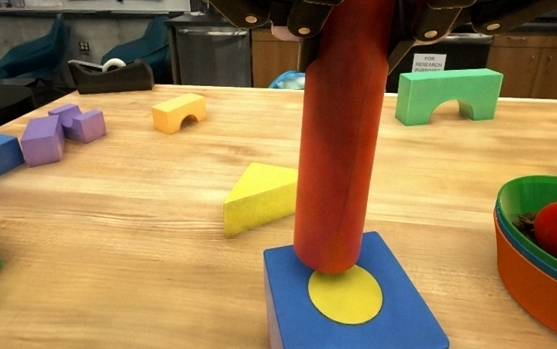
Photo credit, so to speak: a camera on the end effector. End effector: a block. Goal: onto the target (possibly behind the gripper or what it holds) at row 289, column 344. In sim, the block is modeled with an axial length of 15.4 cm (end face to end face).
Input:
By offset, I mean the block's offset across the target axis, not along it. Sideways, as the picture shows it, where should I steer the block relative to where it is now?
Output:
Further right

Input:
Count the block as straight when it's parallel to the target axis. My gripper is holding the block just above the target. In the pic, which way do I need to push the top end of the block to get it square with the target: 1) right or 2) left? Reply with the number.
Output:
2

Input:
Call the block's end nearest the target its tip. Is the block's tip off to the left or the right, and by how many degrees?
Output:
The left, 3°

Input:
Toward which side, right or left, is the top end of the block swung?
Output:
right

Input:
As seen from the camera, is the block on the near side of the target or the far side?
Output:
far
